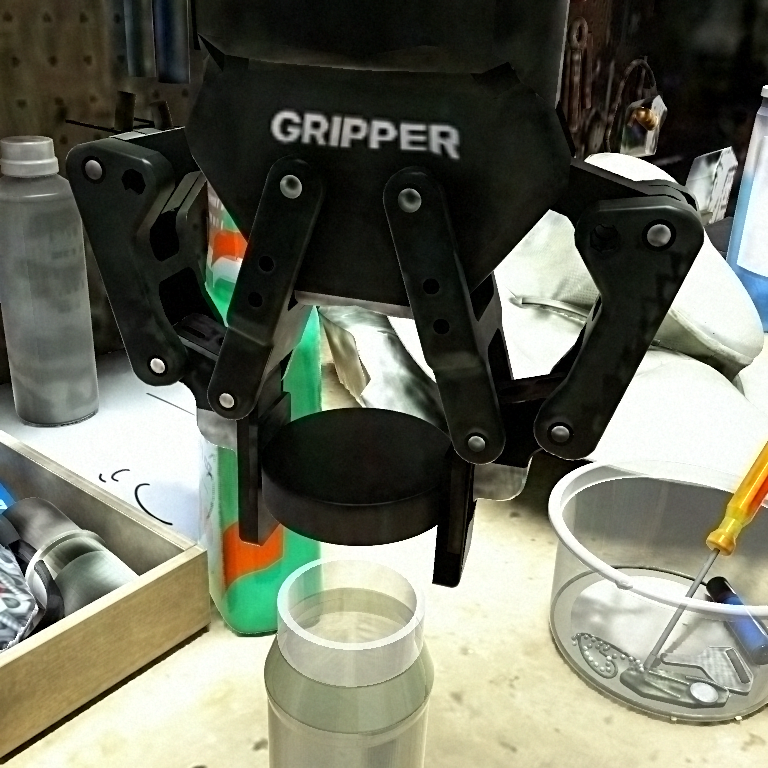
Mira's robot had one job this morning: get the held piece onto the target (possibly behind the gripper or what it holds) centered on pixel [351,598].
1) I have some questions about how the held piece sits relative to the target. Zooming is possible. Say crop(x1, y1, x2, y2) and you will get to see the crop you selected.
crop(220, 390, 580, 750)
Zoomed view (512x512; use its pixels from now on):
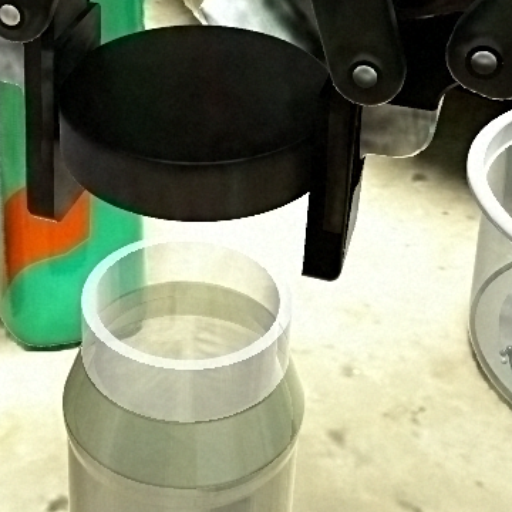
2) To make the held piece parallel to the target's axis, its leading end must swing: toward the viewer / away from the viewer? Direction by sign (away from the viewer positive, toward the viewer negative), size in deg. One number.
-1
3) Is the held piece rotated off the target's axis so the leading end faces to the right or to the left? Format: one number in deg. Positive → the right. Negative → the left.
1
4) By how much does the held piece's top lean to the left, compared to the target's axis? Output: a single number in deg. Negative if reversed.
1
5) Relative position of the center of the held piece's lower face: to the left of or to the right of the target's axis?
right
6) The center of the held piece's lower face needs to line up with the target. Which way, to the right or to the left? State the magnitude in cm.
0.11 cm left
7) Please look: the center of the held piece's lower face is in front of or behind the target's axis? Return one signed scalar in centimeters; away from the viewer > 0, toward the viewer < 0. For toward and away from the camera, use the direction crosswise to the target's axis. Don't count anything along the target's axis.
0.25
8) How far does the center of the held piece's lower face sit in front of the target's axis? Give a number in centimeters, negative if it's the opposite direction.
-0.25
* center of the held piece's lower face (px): (199, 140)
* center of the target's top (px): (187, 296)
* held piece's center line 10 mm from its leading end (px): (199, 93)
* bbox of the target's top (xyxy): [82, 234, 292, 369]
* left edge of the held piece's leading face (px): (61, 139)
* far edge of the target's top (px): (189, 233)
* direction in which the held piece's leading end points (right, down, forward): [-0.02, 0.90, 0.43]
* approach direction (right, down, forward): [-0.04, 0.91, 0.41]
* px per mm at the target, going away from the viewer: 3.3
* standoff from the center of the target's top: 3.31 cm
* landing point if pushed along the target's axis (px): (193, 288)
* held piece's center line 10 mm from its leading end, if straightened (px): (200, 92)
